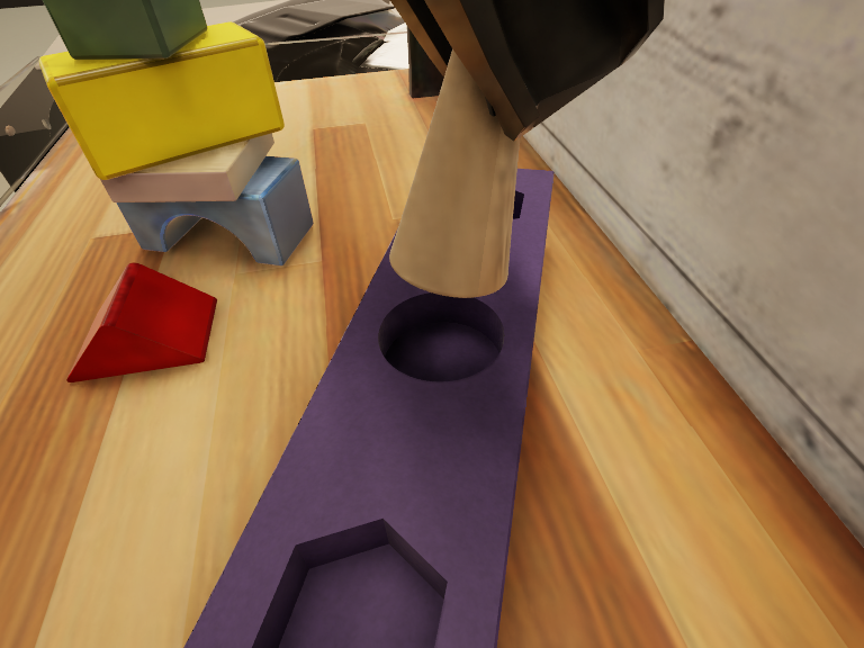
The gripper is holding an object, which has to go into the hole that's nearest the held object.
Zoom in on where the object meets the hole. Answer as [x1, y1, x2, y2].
[280, 60, 670, 450]
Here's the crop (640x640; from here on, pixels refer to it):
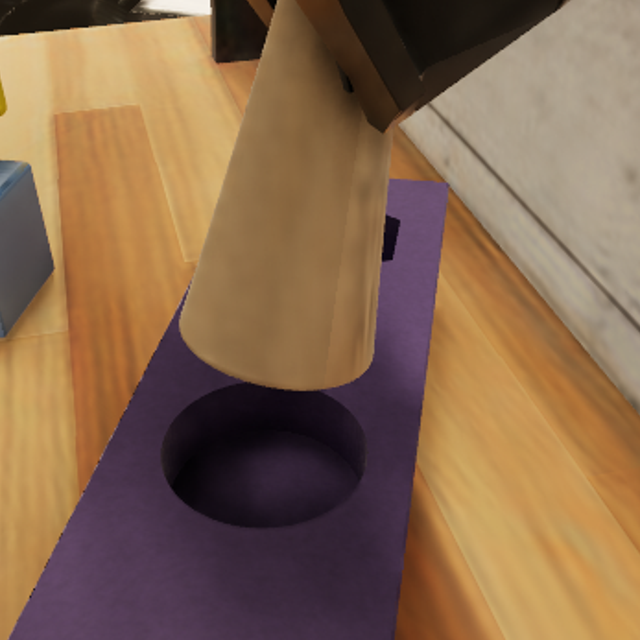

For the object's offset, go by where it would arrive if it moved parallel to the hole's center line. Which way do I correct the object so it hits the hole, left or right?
left

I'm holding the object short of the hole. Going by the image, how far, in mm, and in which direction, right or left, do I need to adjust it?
2 mm, left

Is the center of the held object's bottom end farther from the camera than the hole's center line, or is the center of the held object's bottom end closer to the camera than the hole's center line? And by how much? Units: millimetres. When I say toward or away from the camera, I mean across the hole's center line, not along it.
0 mm

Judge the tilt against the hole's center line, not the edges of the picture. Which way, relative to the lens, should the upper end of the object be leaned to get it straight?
Toward the lens

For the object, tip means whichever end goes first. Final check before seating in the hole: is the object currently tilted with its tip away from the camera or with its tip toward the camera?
It is tilted with its tip 10° toward the camera.

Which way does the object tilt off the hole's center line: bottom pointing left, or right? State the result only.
Left
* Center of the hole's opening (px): (263, 447)
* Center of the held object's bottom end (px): (275, 340)
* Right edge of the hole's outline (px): (367, 445)
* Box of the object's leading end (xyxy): [178, 296, 371, 393]
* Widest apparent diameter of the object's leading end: 195 px
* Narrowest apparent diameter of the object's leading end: 90 px
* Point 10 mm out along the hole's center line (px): (262, 393)
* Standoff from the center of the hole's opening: 18 mm
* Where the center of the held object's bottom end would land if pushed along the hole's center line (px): (277, 445)
